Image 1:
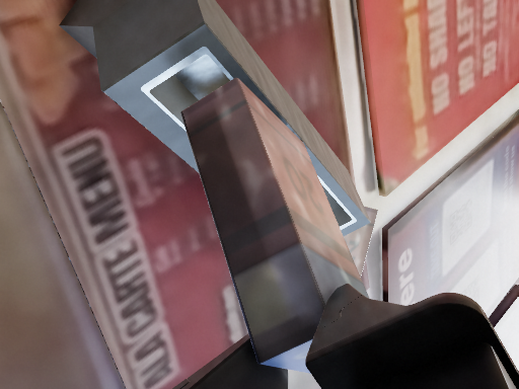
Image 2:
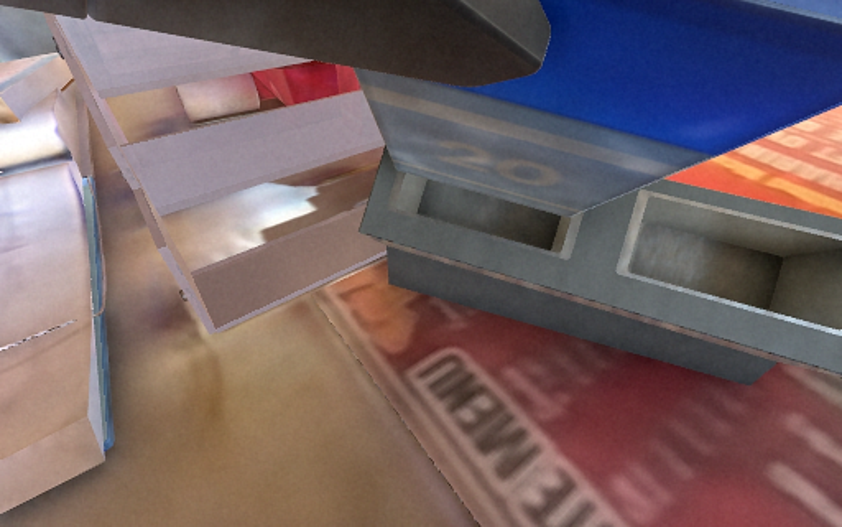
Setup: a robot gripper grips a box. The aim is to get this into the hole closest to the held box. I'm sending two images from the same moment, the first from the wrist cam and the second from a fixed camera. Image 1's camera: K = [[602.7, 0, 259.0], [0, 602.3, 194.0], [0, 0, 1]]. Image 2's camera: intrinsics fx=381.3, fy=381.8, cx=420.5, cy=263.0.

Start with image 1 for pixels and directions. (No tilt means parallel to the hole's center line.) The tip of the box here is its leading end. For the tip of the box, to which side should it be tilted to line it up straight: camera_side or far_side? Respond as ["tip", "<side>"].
["tip", "far_side"]
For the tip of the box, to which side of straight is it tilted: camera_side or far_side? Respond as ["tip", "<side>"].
["tip", "camera_side"]
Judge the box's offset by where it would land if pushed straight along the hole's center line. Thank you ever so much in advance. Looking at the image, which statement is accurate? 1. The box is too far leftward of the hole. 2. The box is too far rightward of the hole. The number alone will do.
2
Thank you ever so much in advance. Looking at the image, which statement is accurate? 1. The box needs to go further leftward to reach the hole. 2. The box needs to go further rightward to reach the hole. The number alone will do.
1
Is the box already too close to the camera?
Yes
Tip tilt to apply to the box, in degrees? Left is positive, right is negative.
-2°
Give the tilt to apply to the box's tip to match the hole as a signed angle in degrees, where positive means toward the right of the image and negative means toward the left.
+2°
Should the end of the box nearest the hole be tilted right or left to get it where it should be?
right
